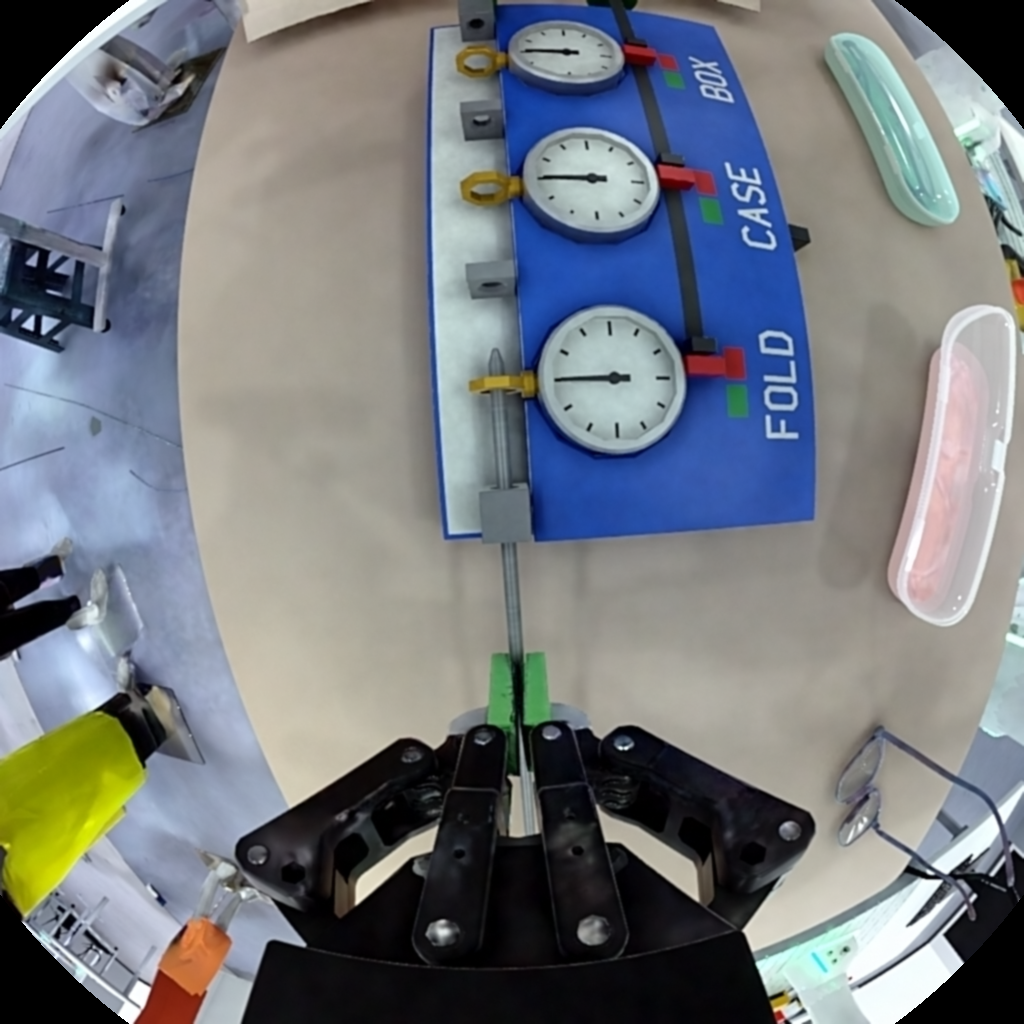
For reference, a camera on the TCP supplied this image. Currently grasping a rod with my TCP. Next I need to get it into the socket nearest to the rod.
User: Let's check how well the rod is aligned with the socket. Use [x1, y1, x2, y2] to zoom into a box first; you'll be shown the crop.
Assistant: [350, 210, 570, 430]
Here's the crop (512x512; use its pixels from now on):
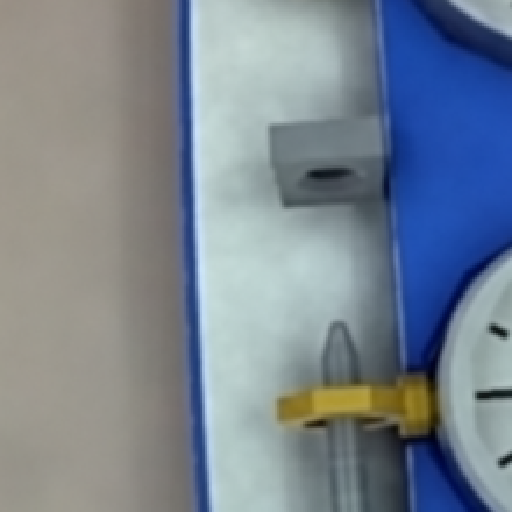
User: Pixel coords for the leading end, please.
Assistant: (337, 321)
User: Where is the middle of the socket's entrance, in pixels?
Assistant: (330, 178)
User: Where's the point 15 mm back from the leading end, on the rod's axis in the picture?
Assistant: (345, 431)
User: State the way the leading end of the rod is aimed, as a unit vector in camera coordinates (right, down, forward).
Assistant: [-0.07, -0.99, -0.16]
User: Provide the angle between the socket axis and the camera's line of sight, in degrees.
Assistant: 70
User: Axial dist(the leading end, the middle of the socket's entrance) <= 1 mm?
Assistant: No
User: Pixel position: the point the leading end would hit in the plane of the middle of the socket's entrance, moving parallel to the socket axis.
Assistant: (329, 172)
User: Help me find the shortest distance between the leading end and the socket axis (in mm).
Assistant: 2.6
